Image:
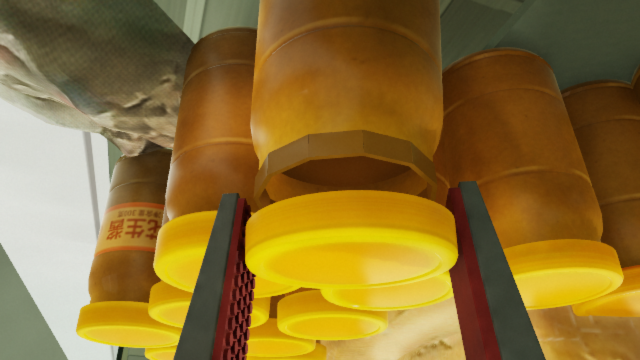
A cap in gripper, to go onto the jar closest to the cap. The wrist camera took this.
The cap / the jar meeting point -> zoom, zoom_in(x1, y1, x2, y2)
zoom_in(190, 10, 540, 360)
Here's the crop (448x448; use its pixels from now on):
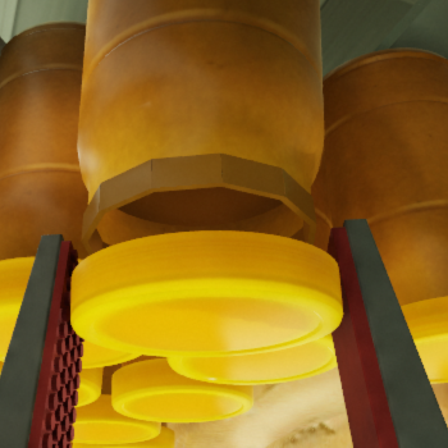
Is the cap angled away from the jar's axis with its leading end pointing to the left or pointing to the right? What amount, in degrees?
0°
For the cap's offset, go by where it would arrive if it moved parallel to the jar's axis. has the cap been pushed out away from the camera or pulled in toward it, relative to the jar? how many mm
pushed out away from the camera, 4.1 mm
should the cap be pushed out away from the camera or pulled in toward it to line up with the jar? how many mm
pulled in toward the camera, 4.1 mm
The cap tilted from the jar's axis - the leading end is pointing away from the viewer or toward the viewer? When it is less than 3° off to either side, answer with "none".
toward
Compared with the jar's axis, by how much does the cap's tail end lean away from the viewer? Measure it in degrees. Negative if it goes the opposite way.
+6
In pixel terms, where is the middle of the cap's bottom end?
(203, 282)
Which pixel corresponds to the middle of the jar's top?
(199, 247)
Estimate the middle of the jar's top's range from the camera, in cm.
13.6 cm
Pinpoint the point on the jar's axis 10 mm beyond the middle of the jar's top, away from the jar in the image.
(200, 288)
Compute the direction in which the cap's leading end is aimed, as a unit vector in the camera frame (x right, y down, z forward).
[-0.01, -0.91, 0.42]
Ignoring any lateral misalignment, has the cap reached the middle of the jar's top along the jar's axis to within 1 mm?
no
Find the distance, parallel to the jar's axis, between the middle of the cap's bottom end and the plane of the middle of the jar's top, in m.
0.0069 m
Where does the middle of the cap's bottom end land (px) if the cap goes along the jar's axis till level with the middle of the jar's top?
(202, 255)
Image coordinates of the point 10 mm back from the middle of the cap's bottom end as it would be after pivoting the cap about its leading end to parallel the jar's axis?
(205, 325)
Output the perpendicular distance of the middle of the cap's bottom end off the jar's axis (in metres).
0.0041 m
